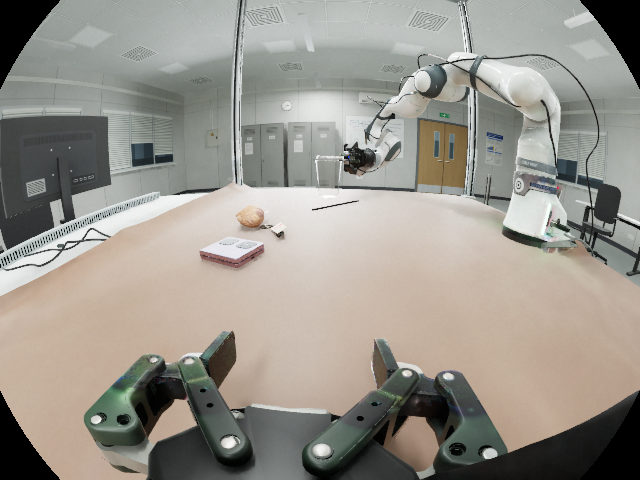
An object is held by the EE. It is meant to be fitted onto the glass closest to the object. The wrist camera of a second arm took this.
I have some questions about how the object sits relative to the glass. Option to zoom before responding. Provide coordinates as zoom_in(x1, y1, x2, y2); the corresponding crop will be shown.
zoom_in(270, 110, 370, 210)
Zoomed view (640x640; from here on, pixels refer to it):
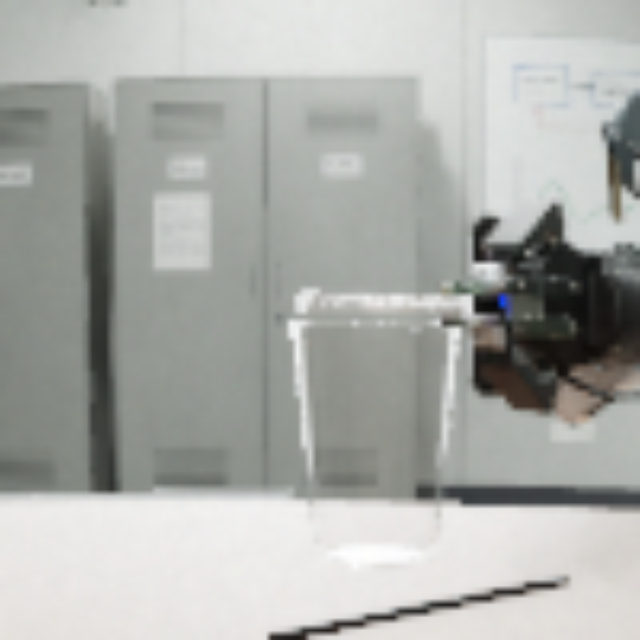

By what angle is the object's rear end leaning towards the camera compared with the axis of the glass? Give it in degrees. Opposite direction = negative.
1

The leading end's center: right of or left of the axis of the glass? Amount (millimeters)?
Can't tell exactly from this view: probably between 3 mm right and 19 mm right. I'd look again from closer, or from another side.
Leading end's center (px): [385, 313]
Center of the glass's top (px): [375, 321]
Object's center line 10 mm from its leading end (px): [385, 296]
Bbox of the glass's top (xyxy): [289, 320, 460, 323]
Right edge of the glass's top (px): [461, 323]
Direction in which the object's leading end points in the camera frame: [-0.02, 0.94, 0.35]
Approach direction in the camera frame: [0.00, 0.94, 0.34]

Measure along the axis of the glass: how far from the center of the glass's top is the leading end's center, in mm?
Unclear at this size: roughly 0 to 41 mm. A closer look would help.
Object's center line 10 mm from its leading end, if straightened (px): [385, 296]
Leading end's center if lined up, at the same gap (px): [375, 313]
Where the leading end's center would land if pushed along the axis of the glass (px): [385, 321]
